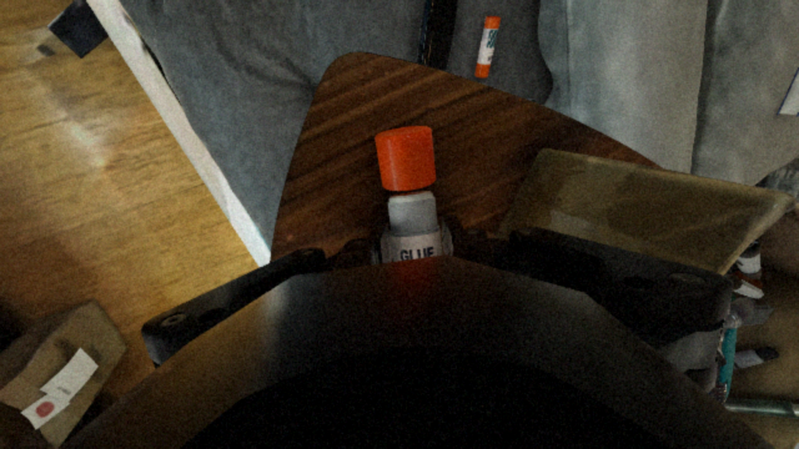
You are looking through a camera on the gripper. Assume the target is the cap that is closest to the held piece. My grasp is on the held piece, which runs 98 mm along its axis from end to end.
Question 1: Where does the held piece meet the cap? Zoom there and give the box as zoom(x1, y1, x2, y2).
zoom(340, 130, 480, 270)
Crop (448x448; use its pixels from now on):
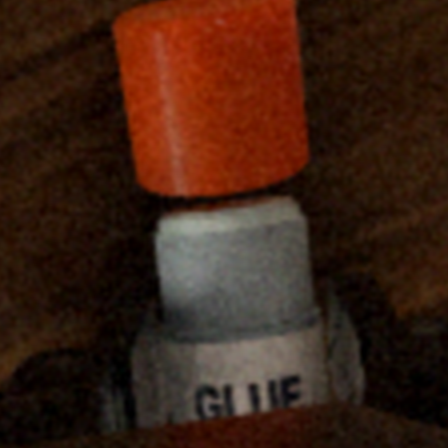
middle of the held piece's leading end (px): (227, 204)
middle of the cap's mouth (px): (223, 167)
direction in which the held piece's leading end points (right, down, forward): [-0.12, -0.98, -0.15]
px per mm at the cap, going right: 6.4
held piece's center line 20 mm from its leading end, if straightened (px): (241, 315)
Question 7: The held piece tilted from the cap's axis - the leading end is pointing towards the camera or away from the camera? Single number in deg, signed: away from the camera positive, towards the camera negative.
16
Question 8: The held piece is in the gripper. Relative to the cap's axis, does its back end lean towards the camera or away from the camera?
towards
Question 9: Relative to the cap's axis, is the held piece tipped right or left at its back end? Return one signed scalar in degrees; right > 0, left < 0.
-1
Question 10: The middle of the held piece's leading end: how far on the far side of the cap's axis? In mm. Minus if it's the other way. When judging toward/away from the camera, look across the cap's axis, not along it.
0.1
